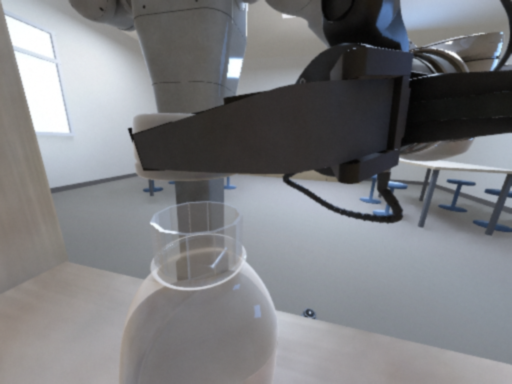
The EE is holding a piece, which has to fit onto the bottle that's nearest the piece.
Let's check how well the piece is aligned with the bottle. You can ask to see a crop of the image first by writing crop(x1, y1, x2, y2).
crop(120, 120, 290, 290)
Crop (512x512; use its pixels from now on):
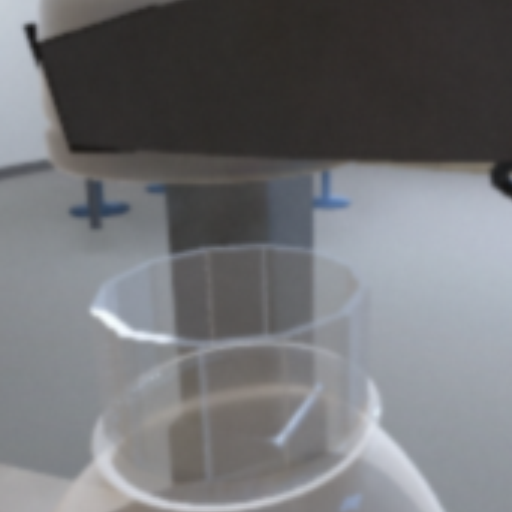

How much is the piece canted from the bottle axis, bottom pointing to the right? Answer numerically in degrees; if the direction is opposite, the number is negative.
+1

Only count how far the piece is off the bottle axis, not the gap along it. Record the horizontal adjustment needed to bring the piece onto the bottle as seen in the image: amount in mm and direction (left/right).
2 mm right
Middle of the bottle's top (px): (239, 284)
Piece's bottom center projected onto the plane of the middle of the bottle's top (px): (226, 264)
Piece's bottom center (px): (220, 152)
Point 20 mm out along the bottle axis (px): (233, 136)
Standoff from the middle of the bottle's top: 17 mm
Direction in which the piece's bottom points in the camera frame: [-0.02, 0.96, 0.27]

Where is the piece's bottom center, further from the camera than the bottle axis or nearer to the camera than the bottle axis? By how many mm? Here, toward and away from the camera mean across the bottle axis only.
8 mm further

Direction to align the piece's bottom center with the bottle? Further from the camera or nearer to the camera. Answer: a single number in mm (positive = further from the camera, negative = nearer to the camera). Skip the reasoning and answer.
-8
